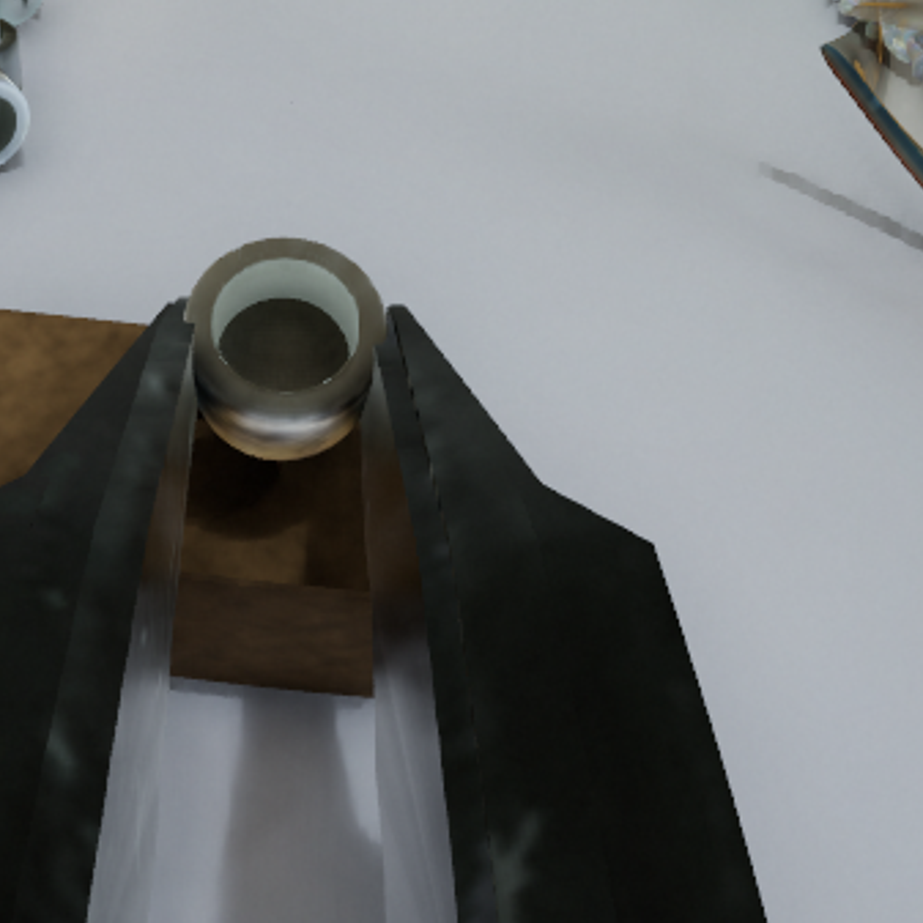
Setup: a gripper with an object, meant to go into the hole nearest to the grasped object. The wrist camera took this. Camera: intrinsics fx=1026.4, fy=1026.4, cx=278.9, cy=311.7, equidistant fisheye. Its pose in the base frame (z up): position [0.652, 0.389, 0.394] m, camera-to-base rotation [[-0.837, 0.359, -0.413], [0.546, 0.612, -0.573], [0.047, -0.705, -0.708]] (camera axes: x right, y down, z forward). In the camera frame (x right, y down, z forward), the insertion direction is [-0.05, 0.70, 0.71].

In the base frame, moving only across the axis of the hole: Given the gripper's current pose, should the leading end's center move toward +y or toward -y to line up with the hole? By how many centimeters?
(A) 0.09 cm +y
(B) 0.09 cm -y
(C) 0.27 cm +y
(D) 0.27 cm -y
D
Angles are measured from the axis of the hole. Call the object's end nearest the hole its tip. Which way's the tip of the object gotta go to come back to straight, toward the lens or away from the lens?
Toward
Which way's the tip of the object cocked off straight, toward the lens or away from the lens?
Away
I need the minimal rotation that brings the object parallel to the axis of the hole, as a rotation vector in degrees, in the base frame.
[15, -11, 0]
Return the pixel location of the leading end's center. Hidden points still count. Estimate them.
[281, 383]
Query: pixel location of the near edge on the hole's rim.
[189, 518]
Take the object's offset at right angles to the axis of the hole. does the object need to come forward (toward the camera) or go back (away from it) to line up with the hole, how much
forward, 1.5 mm
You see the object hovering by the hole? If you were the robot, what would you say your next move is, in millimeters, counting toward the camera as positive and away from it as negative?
+1.5 mm
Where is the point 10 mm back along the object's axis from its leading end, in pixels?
[285, 332]
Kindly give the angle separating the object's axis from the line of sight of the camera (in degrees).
22
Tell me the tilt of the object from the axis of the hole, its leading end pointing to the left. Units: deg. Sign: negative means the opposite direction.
-1
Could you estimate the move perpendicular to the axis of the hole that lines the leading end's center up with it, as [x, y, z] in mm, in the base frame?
[6.9, -2.7, 0.0]
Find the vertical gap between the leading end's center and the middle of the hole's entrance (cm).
0.62
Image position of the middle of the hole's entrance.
[194, 441]
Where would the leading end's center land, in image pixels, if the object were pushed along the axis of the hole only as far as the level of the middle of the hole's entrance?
[277, 429]
